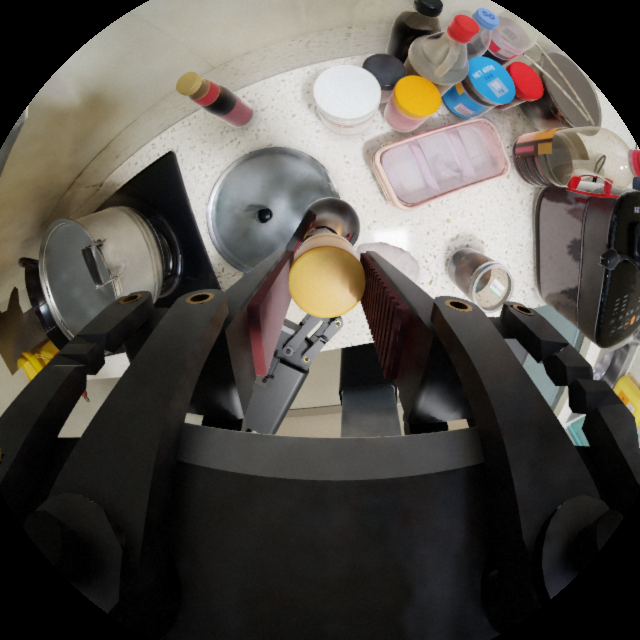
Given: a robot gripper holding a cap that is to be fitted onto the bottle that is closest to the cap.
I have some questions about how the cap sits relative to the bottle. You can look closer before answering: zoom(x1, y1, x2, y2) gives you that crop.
zoom(260, 200, 380, 320)
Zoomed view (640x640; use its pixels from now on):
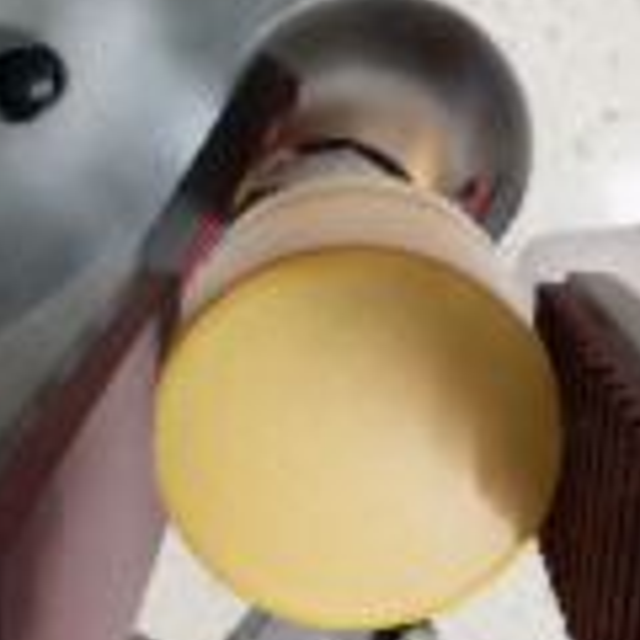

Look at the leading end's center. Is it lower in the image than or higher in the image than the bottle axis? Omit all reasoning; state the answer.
higher

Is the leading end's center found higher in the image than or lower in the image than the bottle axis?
higher
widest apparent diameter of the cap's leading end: 325 px
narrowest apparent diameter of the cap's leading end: 305 px
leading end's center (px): (355, 330)
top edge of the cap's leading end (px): (356, 171)
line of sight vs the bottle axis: 14°
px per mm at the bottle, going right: 7.6
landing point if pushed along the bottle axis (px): (377, 251)
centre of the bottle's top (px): (309, 280)

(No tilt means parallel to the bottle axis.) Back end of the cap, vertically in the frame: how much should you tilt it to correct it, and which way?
3°, up
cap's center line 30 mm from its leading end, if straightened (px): (327, 426)

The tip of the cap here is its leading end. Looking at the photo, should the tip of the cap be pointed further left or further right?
It should be pointed further right.

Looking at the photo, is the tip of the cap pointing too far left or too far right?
It's pointing too far left.
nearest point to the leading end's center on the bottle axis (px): (268, 366)
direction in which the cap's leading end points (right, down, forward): [0.02, -0.51, 0.86]
